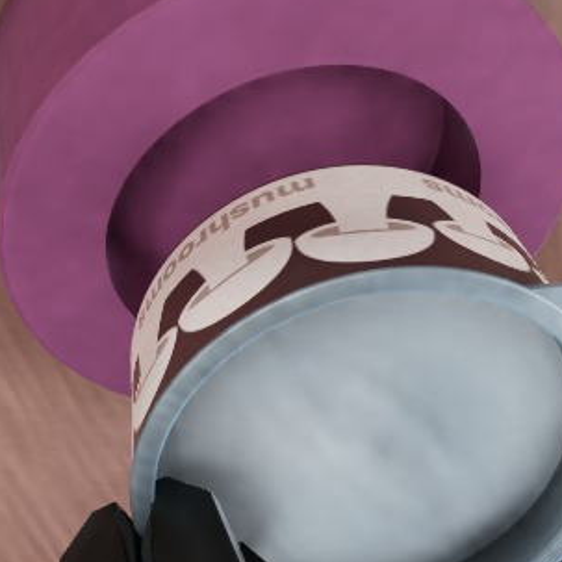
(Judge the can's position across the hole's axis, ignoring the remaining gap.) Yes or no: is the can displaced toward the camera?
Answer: No

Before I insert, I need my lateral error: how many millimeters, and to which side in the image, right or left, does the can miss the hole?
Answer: 0.8 mm, left

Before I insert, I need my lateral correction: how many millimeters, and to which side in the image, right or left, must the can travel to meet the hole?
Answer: 0.8 mm, right

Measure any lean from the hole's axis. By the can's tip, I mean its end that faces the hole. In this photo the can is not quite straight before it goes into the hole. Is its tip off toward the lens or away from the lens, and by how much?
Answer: Away from the lens, 16°

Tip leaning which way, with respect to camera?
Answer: Away from the camera.
